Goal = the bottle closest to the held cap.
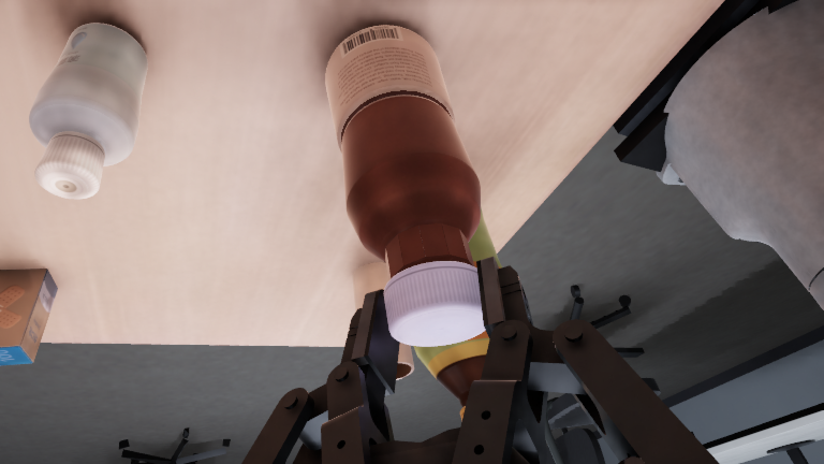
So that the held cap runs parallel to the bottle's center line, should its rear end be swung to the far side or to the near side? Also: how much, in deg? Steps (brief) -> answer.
If it were straight, the held cap would be seen about 61° from end-on
It's seen about 63° from end-on
Its rear end leans 63 - 61 = 2° to the far side, so its leading end points to the near side
Answer: near side, 2°
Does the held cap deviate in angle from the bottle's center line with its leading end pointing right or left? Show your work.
Leading end at (434, 285)
10 mm back along its center line: (437, 307)
If it were straight, that would be at (439, 307)
The difference has a component of 1.6 px left
At about 2.53 px/mm, that's 1.6 / 2.53 = 0.6 mm
Its rear end leans asin(0.6 / 10) = 3° that way, so its leading end points right
Answer: right
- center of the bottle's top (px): (432, 280)
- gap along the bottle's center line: 2.5 mm
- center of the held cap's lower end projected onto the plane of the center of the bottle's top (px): (433, 280)
